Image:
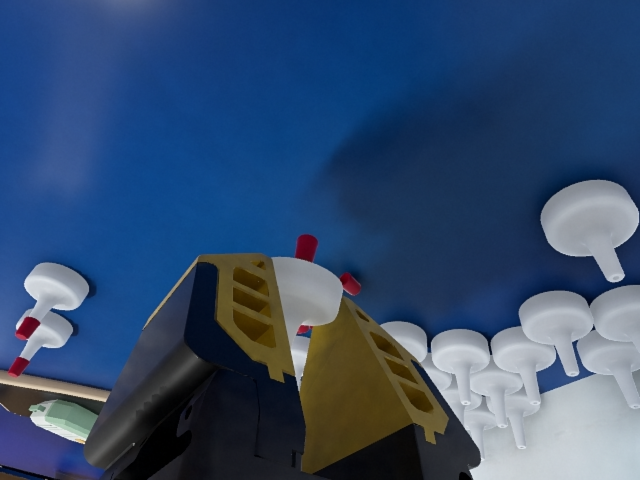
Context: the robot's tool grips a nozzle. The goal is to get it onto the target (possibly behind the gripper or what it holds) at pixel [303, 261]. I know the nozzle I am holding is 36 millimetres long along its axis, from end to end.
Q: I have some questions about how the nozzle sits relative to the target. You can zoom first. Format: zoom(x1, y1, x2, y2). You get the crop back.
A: zoom(220, 210, 350, 340)
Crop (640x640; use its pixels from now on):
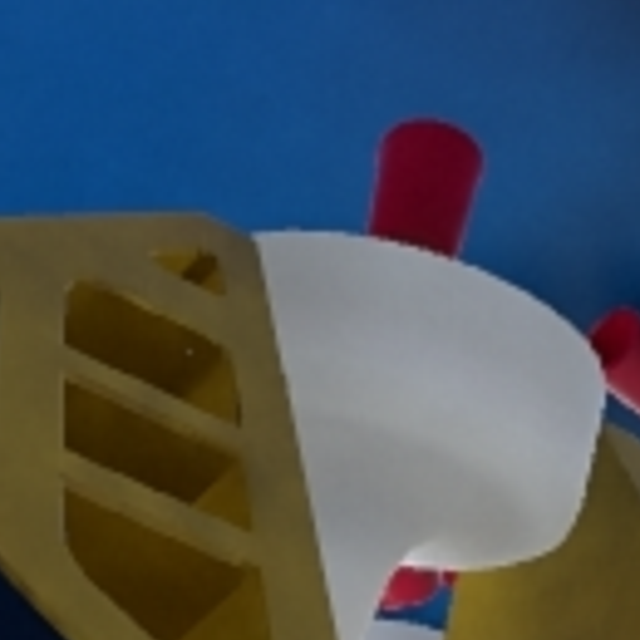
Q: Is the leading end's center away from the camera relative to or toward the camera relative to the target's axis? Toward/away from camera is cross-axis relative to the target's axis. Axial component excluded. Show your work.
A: Leading end at (392, 343), target at (411, 255)
Gap along the axis ≈ 7.1 mm
Pushed straight on, it lands at (407, 272)
Its miss has a component of 17.5 px away from the camera
Scale that way ≈ 8.75 px/mm
Offset = 17.5 / 8.75 = 2.0 mm
Final answer: away
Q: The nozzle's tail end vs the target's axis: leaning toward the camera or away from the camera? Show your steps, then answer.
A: If it were straight, the nozzle would be seen about 51° from end-on
It's seen about 66° from end-on
Its tail end leans 66 - 51 = 15° away from the camera, so its leading end points toward the camera
Final answer: away
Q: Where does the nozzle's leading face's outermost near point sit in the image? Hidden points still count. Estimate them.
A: (409, 244)
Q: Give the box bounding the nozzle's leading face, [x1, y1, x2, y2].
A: [182, 229, 607, 441]
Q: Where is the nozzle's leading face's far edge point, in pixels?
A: (379, 426)
